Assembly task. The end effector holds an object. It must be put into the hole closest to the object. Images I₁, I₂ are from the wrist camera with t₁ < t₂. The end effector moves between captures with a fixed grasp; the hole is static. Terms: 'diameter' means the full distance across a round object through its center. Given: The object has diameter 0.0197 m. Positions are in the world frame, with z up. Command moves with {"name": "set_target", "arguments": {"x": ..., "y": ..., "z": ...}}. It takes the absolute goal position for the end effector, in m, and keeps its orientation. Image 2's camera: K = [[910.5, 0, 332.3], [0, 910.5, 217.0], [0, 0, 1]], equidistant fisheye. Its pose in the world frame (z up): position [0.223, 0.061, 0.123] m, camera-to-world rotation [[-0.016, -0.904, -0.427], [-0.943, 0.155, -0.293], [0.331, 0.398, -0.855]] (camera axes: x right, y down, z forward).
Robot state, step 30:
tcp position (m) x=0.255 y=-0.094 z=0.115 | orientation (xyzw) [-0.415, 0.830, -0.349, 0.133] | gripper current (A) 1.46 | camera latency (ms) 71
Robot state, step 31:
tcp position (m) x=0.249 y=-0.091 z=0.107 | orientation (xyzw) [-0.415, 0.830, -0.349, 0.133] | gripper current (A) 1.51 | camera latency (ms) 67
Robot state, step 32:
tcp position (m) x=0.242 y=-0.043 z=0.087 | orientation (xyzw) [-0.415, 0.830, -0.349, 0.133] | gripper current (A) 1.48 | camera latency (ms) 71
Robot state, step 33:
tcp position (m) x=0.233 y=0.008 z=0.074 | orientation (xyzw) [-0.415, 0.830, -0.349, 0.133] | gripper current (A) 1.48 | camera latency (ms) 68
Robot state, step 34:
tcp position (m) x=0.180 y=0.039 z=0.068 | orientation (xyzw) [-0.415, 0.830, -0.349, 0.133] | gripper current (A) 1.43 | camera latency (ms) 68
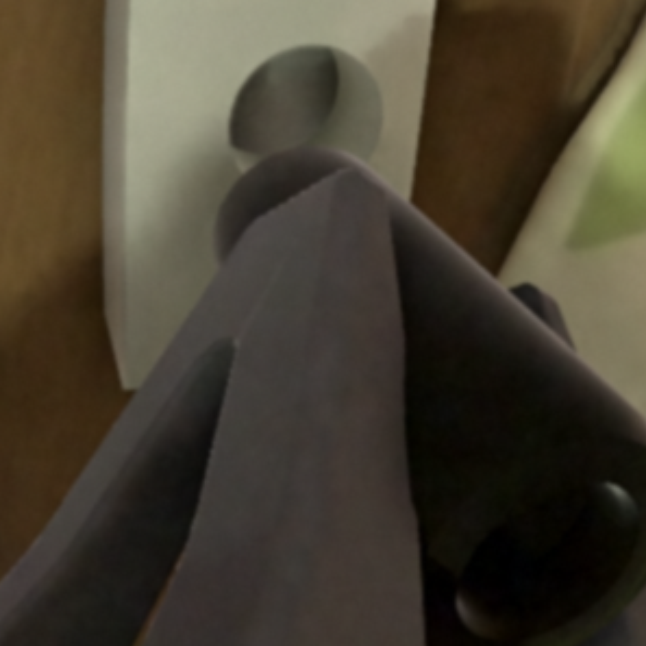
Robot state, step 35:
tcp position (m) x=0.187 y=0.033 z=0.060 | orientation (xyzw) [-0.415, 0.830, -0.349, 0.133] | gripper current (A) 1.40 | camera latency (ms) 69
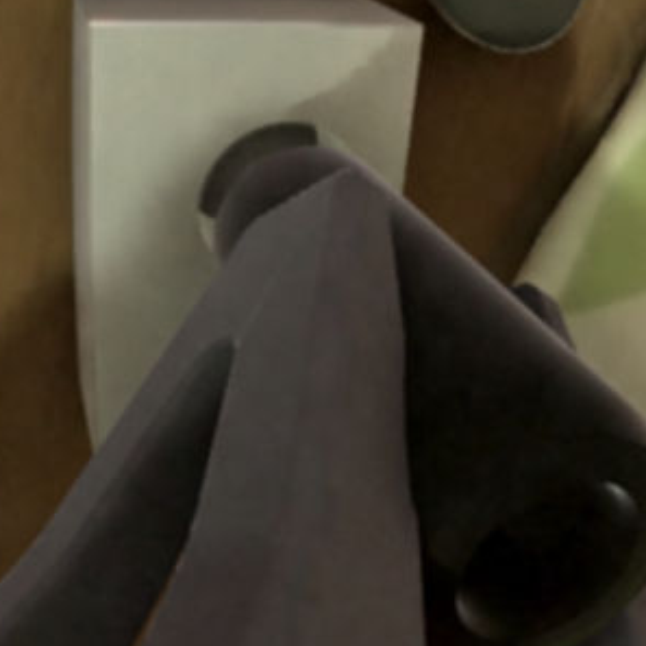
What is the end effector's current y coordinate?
0.033 m
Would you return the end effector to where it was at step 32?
{"name": "set_target", "arguments": {"x": 0.242, "y": -0.043, "z": 0.087}}
